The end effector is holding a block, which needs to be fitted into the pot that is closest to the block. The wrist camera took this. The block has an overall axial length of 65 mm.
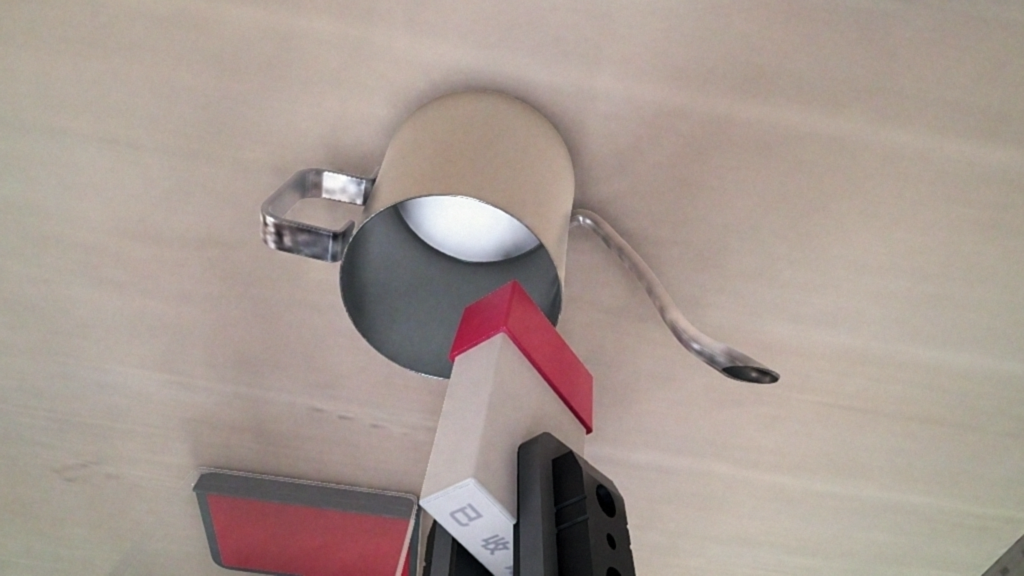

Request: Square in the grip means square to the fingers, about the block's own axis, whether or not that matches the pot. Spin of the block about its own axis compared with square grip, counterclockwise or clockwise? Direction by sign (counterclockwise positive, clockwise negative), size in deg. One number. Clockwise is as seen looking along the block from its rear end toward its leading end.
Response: -3

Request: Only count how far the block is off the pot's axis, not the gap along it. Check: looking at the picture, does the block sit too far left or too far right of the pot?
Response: Too far right

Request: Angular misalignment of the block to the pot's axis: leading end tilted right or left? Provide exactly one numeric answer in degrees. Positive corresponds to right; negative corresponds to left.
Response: 3

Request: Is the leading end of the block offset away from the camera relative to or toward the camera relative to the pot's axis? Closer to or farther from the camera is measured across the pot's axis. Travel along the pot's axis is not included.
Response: away

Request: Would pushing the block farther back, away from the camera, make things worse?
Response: Yes

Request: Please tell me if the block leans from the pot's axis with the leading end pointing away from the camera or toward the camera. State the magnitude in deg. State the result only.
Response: away, 2 degrees

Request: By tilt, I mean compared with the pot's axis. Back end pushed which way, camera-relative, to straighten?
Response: Away from the camera.

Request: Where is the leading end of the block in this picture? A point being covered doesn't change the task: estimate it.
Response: [530, 343]

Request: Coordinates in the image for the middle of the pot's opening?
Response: [450, 296]

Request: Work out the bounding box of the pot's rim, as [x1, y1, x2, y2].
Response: [341, 196, 560, 379]

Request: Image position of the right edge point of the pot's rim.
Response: [558, 313]

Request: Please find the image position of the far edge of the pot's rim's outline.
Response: [441, 378]

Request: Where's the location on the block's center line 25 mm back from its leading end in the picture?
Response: [520, 403]

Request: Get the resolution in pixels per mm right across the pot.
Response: 3.5

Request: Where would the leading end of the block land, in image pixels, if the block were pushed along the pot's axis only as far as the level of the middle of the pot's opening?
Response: [531, 325]

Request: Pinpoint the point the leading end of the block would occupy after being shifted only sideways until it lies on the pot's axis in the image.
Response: [446, 313]

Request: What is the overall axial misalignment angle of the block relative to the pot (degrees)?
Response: 4 degrees
